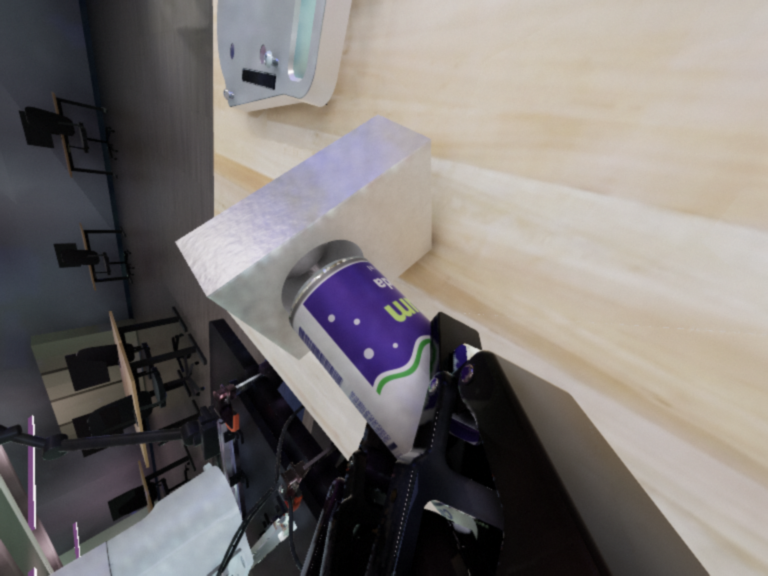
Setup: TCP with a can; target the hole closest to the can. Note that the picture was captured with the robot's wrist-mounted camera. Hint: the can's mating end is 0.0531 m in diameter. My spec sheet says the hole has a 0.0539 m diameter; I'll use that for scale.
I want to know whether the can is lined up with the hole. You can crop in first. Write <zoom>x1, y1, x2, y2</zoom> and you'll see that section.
<zoom>230, 130, 560, 460</zoom>
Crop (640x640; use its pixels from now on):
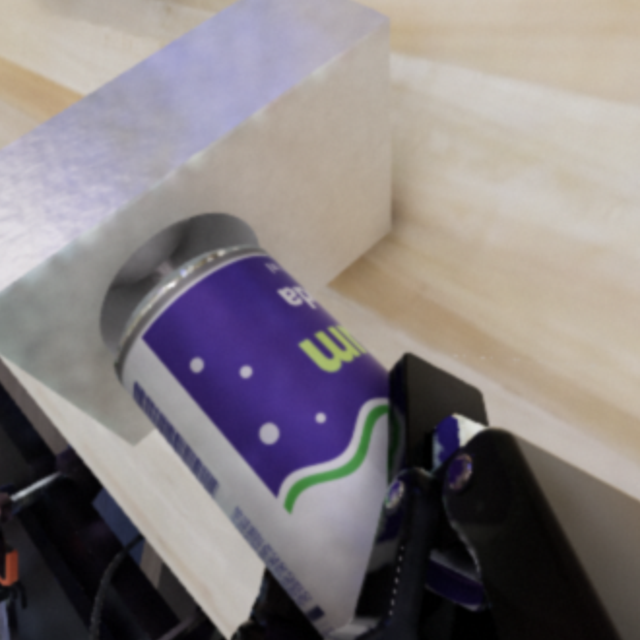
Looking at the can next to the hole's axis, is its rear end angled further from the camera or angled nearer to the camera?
Further
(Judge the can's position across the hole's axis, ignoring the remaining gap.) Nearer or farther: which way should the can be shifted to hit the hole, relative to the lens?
Farther
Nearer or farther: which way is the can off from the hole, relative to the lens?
Nearer
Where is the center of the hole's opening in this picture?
(187, 293)
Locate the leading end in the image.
(188, 307)
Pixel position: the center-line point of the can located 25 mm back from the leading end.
(246, 371)
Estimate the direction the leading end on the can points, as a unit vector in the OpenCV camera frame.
[-0.67, -0.67, 0.30]
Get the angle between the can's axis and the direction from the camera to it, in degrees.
64
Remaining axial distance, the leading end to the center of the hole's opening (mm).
6.7 mm
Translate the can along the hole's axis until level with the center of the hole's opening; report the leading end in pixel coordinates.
(175, 293)
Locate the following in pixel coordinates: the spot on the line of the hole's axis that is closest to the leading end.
(200, 307)
